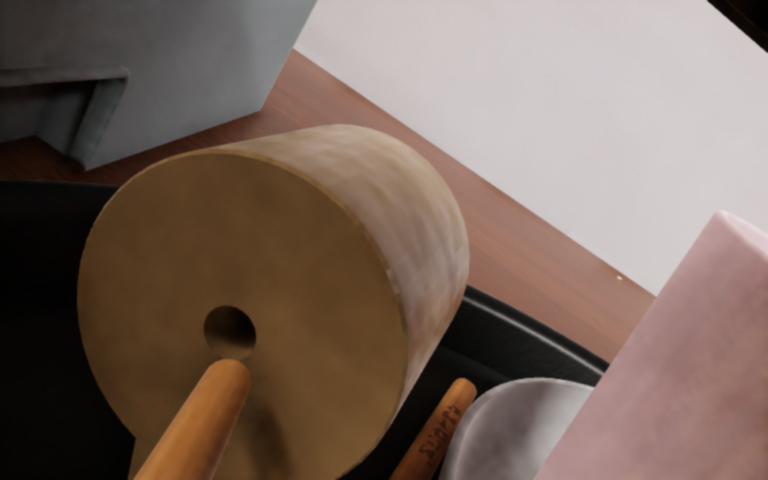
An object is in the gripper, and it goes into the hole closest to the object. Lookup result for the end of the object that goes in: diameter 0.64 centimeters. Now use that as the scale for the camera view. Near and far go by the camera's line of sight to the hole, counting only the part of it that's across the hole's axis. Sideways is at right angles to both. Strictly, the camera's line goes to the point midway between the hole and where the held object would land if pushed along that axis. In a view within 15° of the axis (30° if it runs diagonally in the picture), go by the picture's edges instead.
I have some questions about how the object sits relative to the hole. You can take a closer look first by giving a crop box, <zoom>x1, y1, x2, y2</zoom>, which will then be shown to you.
<zoom>70, 180, 370, 480</zoom>
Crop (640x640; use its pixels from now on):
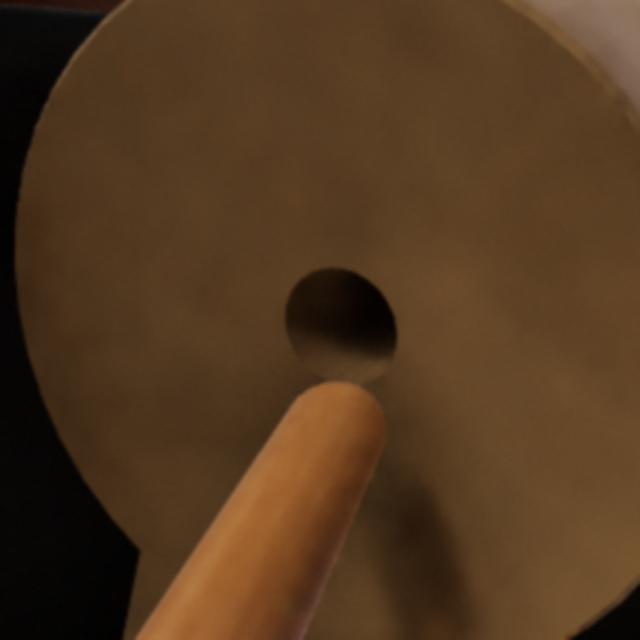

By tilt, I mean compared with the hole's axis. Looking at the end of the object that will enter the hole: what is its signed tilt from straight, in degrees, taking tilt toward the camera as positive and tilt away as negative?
-12°

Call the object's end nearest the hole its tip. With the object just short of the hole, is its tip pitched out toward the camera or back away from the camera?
Back away from the camera

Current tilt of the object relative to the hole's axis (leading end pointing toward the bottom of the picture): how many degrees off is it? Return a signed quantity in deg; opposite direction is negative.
-10

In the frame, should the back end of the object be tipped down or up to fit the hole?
up

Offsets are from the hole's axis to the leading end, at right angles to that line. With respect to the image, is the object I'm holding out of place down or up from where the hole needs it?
down

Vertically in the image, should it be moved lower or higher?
Higher
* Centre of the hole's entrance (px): (340, 327)
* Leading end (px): (341, 420)
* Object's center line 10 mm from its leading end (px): (296, 503)
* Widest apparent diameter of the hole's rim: 125 px
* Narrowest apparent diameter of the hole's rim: 105 px
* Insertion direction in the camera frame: [0.28, -0.22, 0.93]
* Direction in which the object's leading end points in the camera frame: [0.01, -0.22, 0.97]
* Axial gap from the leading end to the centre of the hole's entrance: 5 mm
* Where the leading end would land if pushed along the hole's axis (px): (384, 384)
